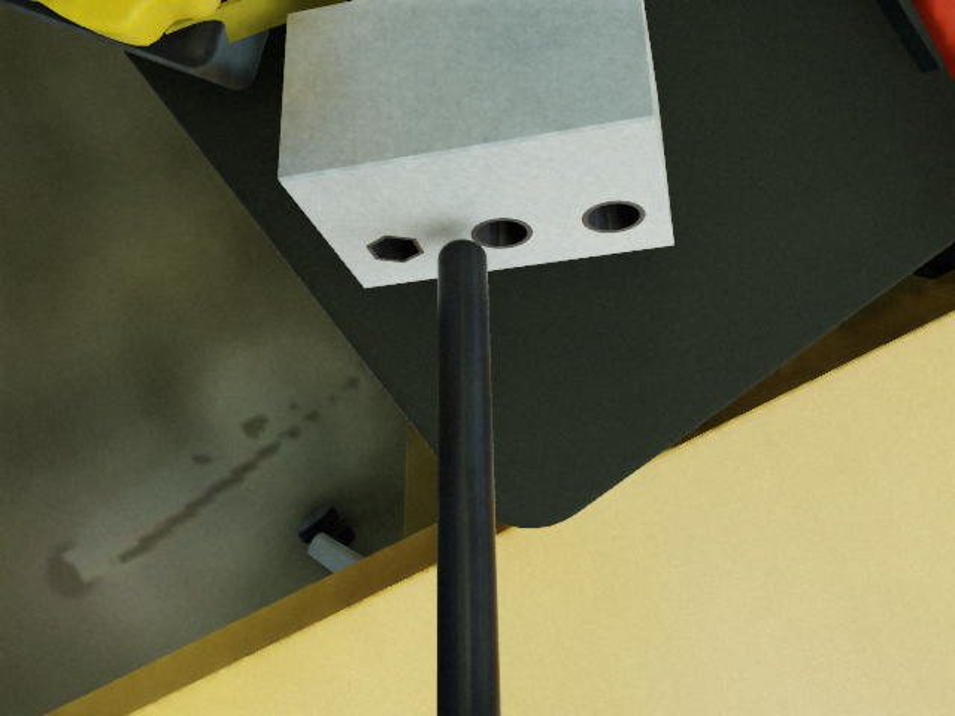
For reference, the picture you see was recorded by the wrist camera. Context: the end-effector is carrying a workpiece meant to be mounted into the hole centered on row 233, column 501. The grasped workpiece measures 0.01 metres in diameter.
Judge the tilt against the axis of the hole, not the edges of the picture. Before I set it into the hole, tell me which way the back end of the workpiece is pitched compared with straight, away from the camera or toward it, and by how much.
Toward the camera by 10°
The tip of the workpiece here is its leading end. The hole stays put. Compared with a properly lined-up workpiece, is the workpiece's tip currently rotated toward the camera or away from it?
The tip is rotated 10° away from the camera.
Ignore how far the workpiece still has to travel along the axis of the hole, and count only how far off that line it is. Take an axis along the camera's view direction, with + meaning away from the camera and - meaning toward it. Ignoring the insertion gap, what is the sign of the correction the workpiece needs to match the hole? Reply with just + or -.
+
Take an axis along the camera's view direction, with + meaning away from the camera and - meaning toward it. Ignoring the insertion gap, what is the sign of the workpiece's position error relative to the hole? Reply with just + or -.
-
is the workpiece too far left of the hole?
yes
